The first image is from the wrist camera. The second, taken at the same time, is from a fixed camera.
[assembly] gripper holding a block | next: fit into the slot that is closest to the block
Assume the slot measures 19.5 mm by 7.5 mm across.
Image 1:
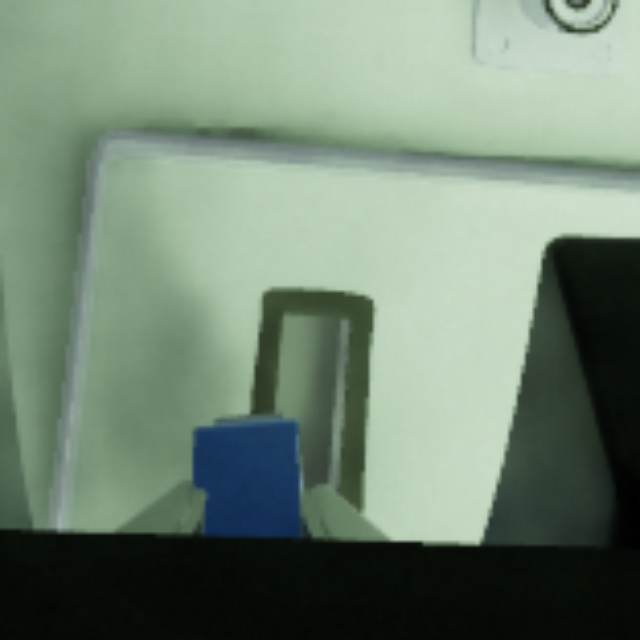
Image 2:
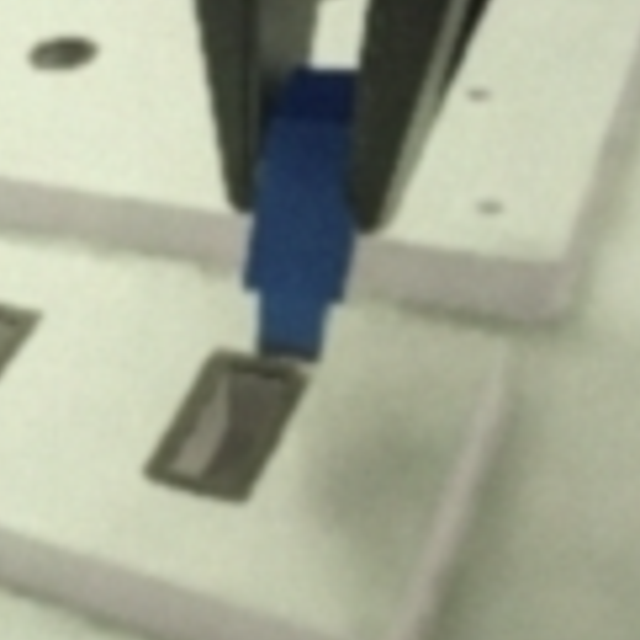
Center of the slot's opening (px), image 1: (309, 415)
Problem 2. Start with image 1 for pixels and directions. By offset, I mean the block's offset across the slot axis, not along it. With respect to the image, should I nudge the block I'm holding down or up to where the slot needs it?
up
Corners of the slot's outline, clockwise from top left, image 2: (228, 363), (289, 376), (230, 486), (166, 468)
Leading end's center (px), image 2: (301, 304)
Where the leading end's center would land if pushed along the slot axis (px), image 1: (249, 476)
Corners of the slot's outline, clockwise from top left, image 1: (282, 312), (352, 318), (337, 521), (265, 516)
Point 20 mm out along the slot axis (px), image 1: (324, 473)
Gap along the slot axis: 14.0 mm
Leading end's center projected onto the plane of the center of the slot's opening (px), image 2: (296, 399)
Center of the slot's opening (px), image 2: (229, 421)
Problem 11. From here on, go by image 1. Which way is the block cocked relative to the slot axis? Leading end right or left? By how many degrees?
Right, 3 deg
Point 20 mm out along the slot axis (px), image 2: (230, 282)
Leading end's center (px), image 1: (254, 521)
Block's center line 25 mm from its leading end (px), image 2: (325, 101)
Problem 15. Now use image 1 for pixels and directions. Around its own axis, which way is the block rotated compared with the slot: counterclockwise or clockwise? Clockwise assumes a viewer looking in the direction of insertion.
Counterclockwise
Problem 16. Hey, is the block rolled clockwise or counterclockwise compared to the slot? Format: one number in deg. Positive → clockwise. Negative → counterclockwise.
-9
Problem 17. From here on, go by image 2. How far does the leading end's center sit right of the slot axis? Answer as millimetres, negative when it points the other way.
7.4
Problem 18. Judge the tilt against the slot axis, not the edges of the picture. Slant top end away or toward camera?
away
